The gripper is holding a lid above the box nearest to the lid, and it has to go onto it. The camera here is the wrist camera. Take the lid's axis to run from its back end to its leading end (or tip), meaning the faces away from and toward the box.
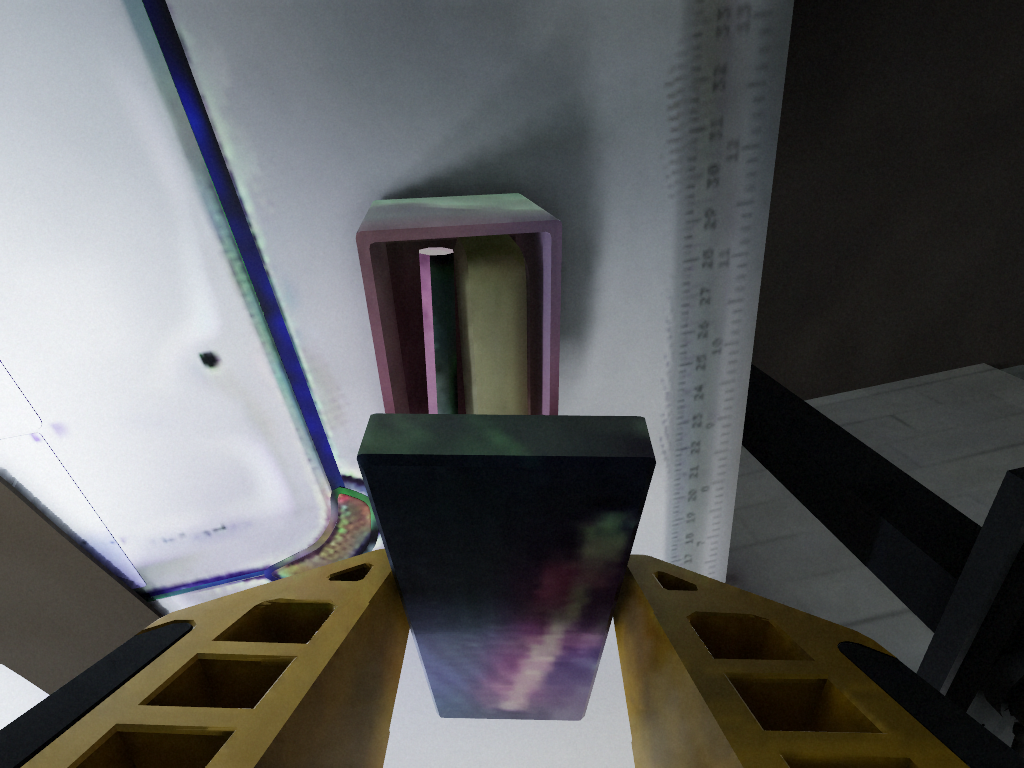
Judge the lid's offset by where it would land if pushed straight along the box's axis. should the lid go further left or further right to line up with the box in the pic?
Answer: further left

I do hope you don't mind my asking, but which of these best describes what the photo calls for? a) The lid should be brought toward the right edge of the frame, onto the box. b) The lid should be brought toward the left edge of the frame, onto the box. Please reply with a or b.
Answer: b

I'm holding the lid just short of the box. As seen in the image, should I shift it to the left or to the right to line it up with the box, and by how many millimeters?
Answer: To the left, 1 mm

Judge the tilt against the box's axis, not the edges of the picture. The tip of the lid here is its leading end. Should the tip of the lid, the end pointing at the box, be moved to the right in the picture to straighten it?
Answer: No

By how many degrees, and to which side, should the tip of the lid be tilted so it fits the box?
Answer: 12° to the left

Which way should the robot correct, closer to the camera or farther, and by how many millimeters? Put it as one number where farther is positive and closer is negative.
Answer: -20 mm

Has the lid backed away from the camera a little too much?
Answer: Yes

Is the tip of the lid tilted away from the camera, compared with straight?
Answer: No
